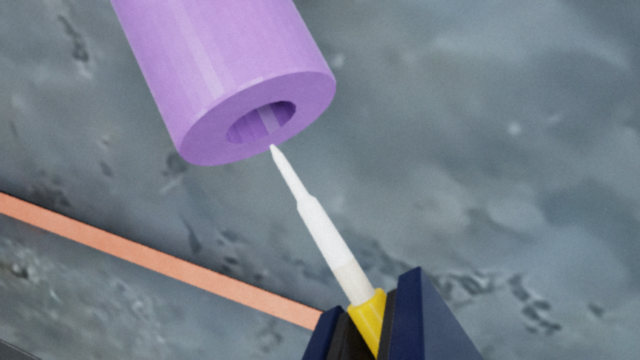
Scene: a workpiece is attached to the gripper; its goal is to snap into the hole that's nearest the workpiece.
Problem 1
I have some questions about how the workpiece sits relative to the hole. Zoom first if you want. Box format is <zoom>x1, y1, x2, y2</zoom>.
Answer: <zoom>130, 0, 470, 340</zoom>
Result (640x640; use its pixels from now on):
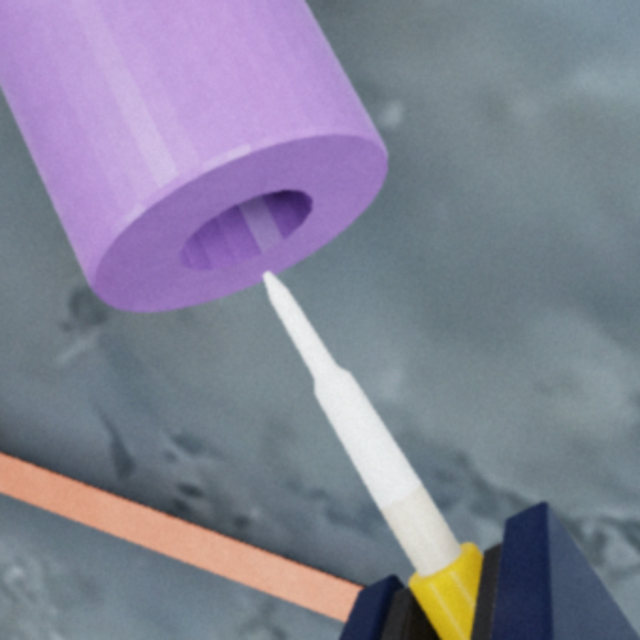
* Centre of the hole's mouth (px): [247, 232]
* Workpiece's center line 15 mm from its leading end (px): [366, 439]
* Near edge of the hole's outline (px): [234, 205]
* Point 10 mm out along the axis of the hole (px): [300, 337]
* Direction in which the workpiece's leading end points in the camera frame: [-0.52, -0.86, 0.03]
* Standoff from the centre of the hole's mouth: 5.0 mm
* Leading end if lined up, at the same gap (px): [273, 283]
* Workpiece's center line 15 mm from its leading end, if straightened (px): [352, 446]

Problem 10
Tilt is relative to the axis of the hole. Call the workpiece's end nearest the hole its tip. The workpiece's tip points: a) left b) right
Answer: a

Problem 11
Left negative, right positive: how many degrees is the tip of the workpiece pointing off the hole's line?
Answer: -5°

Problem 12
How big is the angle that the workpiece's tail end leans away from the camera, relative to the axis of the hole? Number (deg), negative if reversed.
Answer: +11

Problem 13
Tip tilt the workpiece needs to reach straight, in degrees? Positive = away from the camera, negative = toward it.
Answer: +11°

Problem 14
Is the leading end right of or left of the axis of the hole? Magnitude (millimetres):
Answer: 0.1 mm left

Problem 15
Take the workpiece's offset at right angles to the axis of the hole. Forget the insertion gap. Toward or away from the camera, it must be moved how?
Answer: Away from the camera

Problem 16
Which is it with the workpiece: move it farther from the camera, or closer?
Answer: Move it farther from the camera, 3.1 mm.
